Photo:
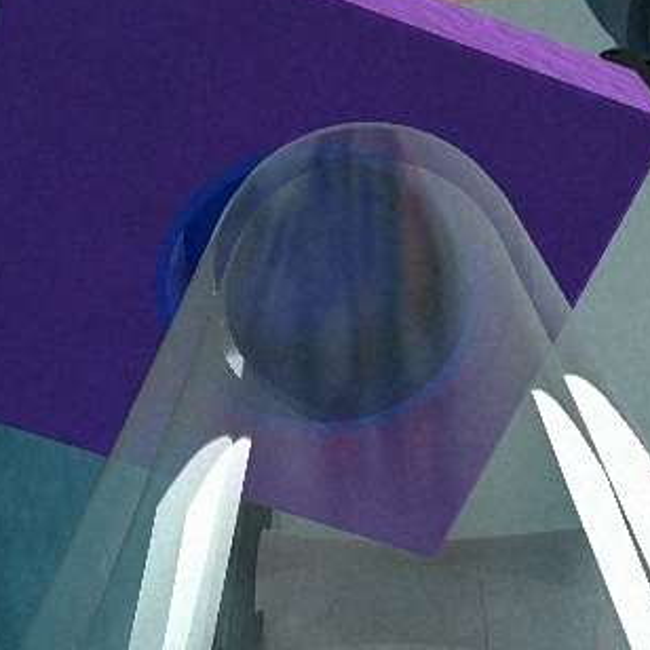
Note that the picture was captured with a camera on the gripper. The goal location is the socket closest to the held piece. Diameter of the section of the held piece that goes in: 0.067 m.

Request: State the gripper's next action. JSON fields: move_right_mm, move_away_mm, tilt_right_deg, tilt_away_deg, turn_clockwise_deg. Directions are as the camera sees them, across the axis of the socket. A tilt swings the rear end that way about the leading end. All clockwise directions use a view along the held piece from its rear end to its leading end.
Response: {"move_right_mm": -10.7, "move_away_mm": 10.9, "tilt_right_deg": 0, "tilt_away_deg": 11, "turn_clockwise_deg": 0}
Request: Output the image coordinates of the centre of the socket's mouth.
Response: (317, 298)
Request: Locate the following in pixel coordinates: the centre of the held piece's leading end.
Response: (367, 274)
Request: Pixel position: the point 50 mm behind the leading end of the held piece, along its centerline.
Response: (370, 363)
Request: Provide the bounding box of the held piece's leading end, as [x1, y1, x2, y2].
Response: [213, 122, 522, 415]
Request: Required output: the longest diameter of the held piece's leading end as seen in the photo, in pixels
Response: 310 px
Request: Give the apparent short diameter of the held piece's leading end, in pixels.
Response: 293 px
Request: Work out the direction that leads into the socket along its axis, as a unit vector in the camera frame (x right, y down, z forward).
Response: [0.04, -0.44, 0.90]
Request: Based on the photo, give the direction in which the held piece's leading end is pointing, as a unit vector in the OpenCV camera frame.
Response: [0.05, -0.26, 0.96]
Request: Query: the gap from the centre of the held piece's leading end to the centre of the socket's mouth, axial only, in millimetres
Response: 9 mm
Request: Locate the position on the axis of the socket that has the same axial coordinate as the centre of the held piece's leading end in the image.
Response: (317, 318)
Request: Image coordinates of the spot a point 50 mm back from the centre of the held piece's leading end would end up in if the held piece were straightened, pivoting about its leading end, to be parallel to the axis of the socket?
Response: (372, 412)
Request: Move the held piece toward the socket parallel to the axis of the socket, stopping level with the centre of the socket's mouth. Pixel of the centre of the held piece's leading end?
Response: (366, 255)
